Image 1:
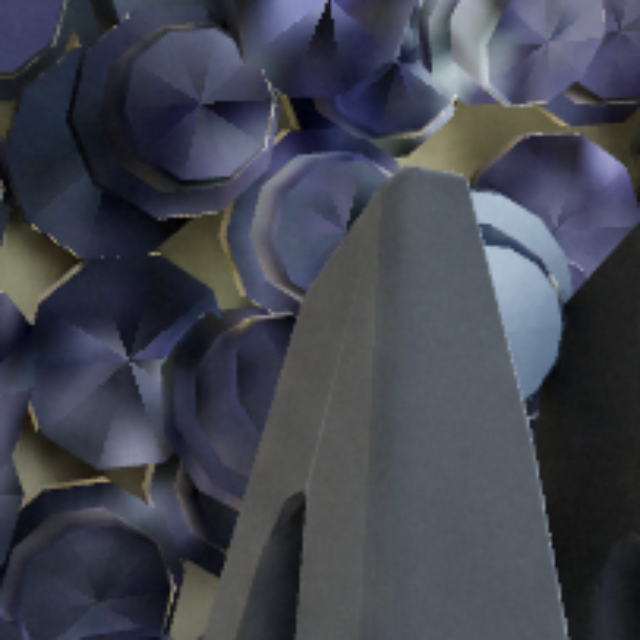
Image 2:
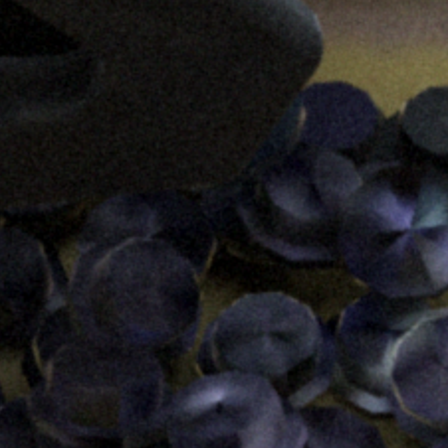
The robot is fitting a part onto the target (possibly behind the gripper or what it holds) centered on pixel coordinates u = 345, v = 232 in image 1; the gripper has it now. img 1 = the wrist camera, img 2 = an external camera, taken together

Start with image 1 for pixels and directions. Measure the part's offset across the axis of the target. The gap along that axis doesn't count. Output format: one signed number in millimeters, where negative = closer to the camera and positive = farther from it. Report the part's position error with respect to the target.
-3.2
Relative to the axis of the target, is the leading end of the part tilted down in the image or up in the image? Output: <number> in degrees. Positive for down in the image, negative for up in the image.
-11
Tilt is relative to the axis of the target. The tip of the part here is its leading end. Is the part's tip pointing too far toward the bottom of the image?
No
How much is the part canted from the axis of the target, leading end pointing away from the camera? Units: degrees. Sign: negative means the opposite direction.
+4
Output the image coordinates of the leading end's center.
(447, 306)
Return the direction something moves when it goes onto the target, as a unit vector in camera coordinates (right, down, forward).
[-0.43, 0.02, 0.90]
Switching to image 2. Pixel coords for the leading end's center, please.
(222, 126)
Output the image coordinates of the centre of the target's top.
(266, 331)
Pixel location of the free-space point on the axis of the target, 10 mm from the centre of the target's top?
(264, 266)
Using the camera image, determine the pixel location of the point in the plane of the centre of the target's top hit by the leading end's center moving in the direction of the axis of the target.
(233, 305)
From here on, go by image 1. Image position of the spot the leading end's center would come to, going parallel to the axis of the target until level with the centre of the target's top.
(288, 265)
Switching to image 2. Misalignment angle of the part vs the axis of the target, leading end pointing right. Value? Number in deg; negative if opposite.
+11
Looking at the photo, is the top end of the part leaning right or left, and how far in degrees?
Left, 11°
